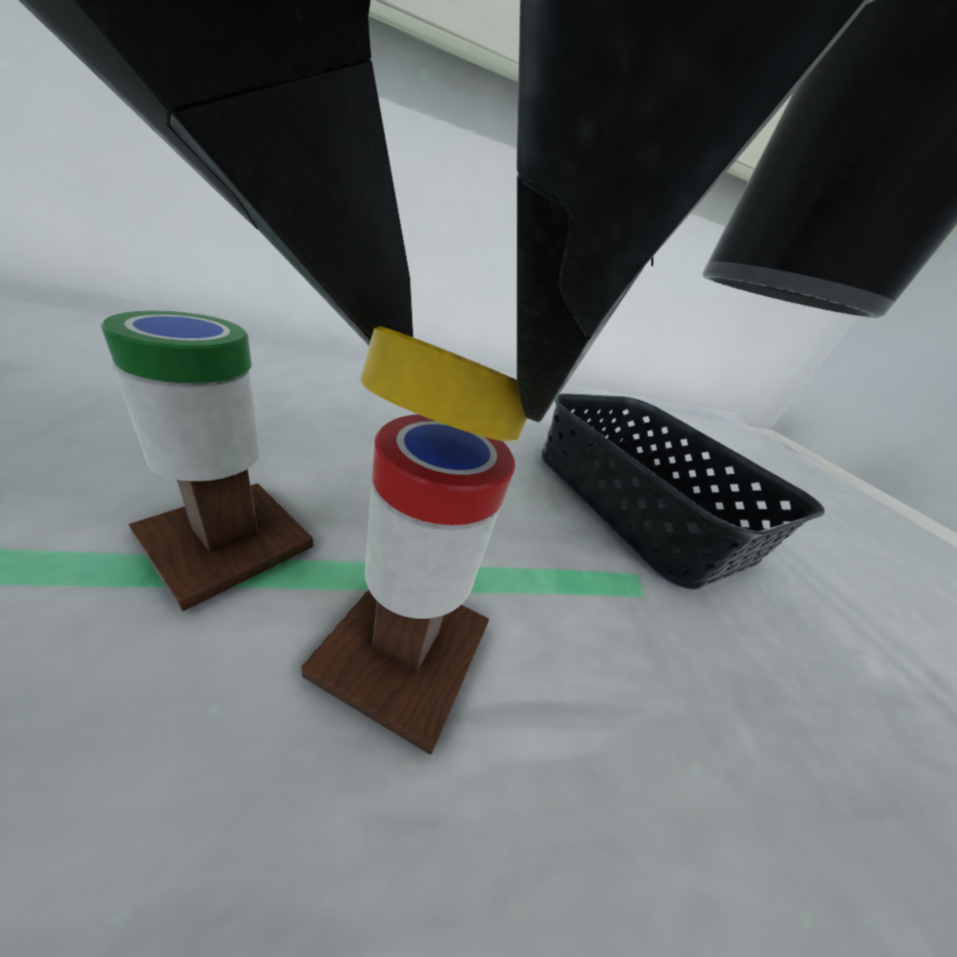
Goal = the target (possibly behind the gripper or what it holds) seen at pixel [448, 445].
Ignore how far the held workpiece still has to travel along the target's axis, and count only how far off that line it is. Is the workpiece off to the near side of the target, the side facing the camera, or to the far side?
near
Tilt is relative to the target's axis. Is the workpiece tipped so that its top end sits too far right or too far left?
right
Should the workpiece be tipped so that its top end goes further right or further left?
left
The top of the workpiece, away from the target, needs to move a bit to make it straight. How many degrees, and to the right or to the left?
8° to the left
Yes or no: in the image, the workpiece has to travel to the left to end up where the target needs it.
No
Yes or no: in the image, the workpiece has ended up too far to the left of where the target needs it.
Yes
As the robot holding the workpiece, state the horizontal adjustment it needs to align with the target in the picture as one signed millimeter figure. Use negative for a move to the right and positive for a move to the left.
-3.4 mm
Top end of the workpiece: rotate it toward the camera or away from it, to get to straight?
Toward
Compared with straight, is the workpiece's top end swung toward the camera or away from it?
The top end is swung away from the camera.
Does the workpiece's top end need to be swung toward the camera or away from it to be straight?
The top end needs to be swung toward the camera.
